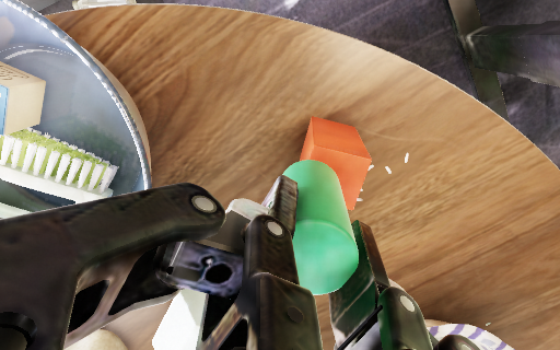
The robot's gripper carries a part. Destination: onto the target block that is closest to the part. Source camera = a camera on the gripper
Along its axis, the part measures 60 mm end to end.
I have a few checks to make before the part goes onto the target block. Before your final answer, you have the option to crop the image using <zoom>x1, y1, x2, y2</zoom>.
<zoom>190, 50, 390, 250</zoom>
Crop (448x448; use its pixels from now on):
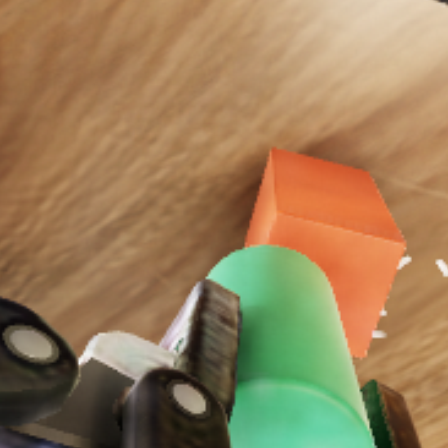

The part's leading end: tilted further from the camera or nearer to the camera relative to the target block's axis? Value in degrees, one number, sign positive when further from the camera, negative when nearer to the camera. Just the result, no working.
0.7

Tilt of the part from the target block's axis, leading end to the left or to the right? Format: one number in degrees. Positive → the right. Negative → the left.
-0.2

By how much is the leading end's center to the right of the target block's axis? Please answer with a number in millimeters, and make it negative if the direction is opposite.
-12.2

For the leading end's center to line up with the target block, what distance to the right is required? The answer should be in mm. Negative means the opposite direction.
12.2

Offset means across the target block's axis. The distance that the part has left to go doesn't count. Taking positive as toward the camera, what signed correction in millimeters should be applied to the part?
+1.0 mm

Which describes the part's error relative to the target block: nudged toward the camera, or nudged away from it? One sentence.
It's nudged away from the camera.

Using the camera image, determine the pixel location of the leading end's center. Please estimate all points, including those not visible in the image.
(266,306)

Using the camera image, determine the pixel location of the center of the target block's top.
(322,287)

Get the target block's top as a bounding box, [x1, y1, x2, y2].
[240, 209, 408, 360]

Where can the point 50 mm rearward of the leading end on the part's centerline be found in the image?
(271,436)

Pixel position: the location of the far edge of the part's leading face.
(274,366)

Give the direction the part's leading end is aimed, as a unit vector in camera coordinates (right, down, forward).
[0.07, -0.37, 0.93]

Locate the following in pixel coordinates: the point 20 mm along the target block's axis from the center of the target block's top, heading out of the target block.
(330,327)

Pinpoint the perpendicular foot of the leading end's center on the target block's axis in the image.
(323,296)

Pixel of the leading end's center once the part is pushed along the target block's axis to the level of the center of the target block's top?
(266,297)

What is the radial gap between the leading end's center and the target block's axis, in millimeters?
12.3 mm
